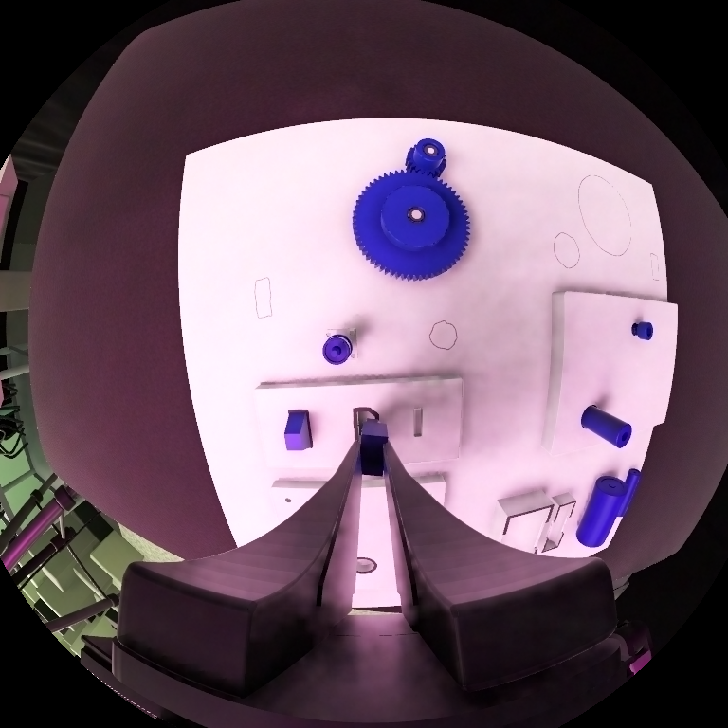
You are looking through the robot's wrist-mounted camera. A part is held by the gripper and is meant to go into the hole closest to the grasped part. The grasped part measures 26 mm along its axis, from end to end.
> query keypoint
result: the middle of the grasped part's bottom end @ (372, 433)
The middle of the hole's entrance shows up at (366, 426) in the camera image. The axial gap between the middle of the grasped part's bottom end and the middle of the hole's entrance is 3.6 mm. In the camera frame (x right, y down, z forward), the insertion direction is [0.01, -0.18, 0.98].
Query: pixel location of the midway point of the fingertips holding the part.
(370, 444)
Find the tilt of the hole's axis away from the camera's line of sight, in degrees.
23
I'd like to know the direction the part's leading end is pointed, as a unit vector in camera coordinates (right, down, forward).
[0.03, -0.17, 0.98]
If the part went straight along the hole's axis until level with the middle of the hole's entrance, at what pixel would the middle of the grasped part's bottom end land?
(372, 430)
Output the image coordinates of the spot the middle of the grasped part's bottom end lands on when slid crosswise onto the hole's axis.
(366, 429)
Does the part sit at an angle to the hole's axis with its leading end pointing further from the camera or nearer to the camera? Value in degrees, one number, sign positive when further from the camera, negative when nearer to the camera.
1
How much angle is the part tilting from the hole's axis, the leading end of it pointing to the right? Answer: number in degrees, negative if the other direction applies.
1
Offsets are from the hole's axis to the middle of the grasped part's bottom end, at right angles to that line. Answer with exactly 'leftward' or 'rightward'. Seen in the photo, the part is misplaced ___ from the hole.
rightward
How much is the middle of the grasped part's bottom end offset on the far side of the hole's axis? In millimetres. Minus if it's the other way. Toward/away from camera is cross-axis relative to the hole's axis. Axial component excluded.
2.2
